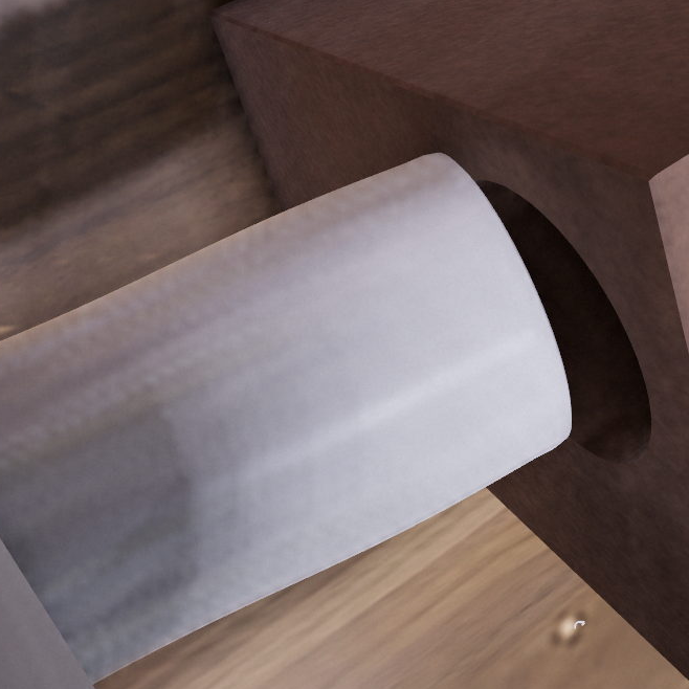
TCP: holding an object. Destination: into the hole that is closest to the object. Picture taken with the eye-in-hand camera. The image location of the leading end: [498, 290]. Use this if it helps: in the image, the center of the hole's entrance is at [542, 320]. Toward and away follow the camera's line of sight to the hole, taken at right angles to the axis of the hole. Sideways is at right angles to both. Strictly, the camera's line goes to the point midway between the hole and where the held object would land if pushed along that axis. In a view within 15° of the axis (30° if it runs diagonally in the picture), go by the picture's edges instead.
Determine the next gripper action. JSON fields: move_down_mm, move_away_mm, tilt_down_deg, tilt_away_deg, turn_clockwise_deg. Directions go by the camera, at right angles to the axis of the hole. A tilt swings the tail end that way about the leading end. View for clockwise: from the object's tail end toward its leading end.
{"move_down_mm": 4.7, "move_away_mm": 4.2, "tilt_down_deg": 7, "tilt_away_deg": -9, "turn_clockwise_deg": 0}
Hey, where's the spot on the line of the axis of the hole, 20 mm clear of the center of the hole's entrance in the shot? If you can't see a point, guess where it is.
[383, 426]
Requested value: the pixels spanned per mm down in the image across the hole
10.2
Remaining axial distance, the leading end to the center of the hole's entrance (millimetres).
4.0 mm
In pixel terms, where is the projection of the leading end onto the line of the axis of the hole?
[512, 340]
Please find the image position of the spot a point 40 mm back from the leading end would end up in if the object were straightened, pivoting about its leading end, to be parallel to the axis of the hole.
[127, 527]
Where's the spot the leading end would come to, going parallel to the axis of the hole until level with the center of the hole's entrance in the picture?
[529, 271]
